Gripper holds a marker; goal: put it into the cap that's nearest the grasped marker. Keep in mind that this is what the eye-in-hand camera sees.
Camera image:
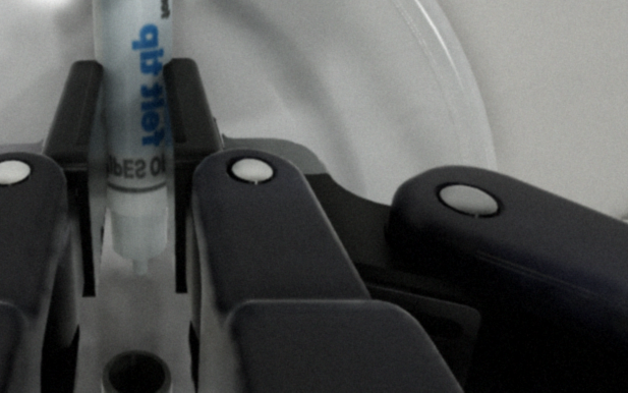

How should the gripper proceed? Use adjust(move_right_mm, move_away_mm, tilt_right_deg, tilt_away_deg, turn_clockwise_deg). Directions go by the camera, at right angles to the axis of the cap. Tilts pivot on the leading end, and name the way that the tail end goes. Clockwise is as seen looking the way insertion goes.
adjust(-0.7, -3.4, 1, 7, 0)

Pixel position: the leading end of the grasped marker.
[139, 273]

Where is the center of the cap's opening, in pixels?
[136, 374]

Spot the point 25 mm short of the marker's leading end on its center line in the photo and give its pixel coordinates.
[136, 167]

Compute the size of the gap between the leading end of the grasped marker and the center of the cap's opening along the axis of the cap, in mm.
21.5

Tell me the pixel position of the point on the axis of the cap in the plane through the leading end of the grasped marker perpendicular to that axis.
[136, 283]

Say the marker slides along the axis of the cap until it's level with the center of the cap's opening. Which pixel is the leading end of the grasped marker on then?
[139, 362]
